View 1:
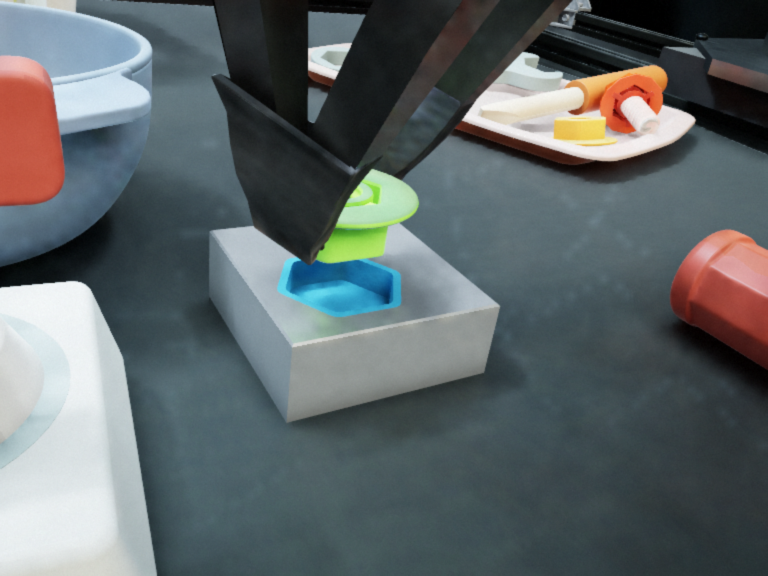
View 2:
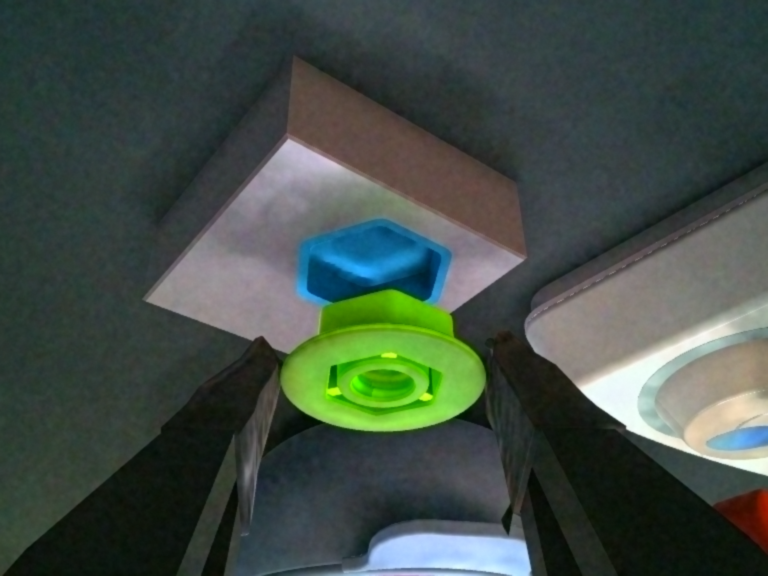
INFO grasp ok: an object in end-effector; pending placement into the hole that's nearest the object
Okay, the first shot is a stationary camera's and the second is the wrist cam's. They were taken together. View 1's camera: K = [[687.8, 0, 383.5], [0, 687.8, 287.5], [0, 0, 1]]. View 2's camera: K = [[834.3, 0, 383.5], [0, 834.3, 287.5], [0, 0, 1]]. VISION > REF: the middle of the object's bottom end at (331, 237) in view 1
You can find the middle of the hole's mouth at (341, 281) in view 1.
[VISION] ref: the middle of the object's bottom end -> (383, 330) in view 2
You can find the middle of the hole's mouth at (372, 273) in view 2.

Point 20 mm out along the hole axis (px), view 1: (349, 203)
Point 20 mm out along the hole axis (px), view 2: (372, 362)
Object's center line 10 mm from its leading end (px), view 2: (383, 376)
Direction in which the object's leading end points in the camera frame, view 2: [0.00, -0.81, 0.59]
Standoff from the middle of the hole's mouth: 11.4 mm
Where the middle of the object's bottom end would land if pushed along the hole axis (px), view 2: (382, 282)
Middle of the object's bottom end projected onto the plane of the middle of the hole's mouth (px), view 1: (327, 281)
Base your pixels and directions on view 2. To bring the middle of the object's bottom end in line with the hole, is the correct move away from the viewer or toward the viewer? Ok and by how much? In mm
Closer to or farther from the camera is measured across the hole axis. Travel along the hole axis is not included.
2.7 mm toward
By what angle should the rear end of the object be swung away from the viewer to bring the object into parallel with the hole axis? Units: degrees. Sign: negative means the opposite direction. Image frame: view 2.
-0.6
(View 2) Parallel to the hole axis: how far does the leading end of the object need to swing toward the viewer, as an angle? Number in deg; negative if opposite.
-0.6
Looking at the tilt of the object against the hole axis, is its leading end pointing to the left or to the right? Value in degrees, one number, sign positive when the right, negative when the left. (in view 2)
+0.5
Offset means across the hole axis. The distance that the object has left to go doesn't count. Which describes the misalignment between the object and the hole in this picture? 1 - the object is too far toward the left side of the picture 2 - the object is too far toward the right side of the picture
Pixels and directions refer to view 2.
2
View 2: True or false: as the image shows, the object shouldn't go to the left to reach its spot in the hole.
False
